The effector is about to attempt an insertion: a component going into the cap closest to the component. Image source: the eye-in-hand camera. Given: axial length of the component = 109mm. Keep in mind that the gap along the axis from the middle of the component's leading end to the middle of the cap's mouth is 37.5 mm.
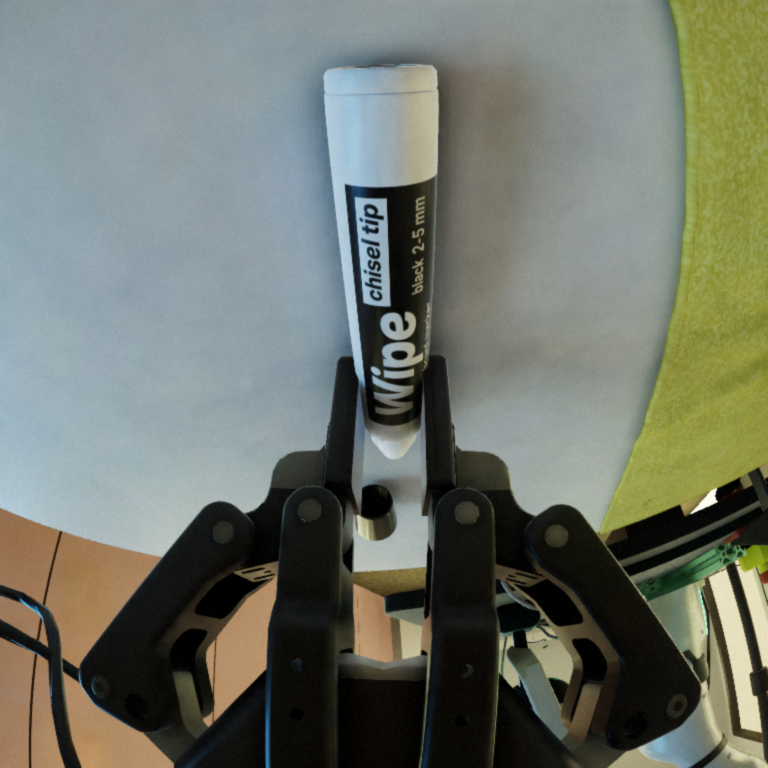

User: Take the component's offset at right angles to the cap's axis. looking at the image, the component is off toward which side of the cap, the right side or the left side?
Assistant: the right side
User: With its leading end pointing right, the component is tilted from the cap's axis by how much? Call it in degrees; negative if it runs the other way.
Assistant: 0
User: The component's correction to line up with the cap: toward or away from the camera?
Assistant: Toward
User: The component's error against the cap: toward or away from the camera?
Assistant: Away
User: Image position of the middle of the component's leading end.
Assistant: x=394, y=448
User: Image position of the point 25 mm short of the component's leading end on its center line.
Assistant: x=392, y=401
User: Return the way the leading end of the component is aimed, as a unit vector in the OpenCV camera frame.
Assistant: [0.04, 0.66, 0.75]
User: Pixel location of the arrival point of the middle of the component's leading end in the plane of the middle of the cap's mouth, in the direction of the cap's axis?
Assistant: x=394, y=497
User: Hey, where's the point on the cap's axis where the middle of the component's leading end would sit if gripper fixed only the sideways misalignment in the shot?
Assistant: x=367, y=454
